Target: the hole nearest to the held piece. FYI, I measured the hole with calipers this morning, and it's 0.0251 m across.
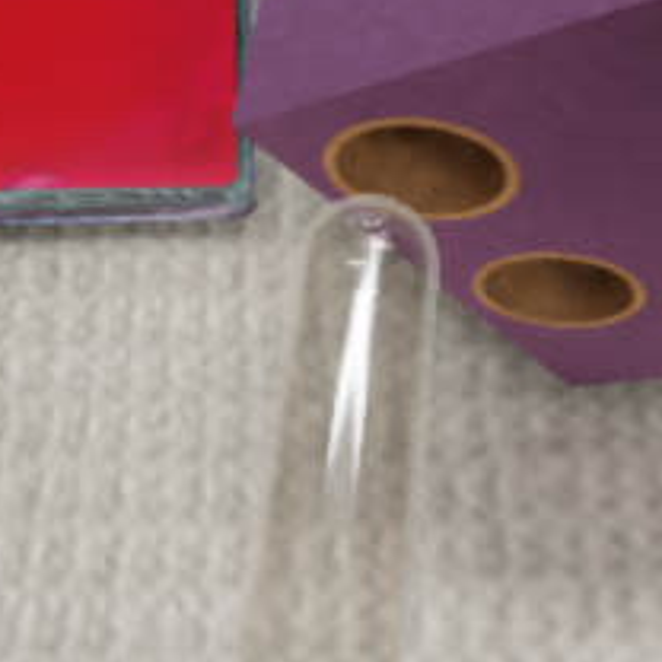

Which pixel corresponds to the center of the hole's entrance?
[420, 172]
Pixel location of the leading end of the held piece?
[375, 204]
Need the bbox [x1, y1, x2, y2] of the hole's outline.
[335, 125, 507, 214]
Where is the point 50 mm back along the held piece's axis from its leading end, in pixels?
[331, 563]
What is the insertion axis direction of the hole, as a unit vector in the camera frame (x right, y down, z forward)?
[0.16, -0.83, 0.53]
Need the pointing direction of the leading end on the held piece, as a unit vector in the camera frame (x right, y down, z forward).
[0.14, -0.83, 0.54]
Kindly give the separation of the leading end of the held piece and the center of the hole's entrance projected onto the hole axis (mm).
5.4 mm
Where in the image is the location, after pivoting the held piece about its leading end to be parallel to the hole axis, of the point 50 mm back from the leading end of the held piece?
[322, 562]
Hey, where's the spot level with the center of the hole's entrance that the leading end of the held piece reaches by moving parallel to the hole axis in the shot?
[380, 172]
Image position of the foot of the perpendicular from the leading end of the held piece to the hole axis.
[416, 204]
